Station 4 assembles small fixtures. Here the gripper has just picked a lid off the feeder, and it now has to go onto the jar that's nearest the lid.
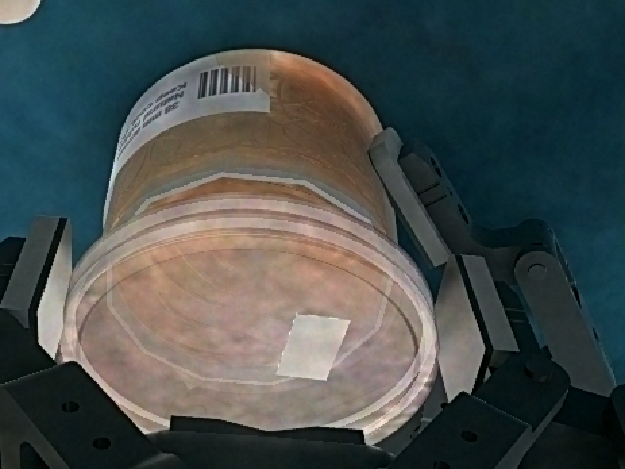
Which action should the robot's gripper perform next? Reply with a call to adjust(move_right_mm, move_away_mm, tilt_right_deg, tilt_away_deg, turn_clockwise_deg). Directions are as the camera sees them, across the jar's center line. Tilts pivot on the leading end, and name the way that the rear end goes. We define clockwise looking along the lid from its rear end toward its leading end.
adjust(-0.6, 16.2, 1, -4, 0)
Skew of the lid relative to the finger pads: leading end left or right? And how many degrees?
0 deg
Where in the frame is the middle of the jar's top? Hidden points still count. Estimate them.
(248, 291)
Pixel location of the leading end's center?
(249, 332)
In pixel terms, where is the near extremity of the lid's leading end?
(253, 192)
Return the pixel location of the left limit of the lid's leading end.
(64, 326)
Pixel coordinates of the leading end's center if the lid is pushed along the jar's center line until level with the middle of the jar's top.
(252, 246)
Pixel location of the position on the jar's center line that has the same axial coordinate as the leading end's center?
(246, 378)
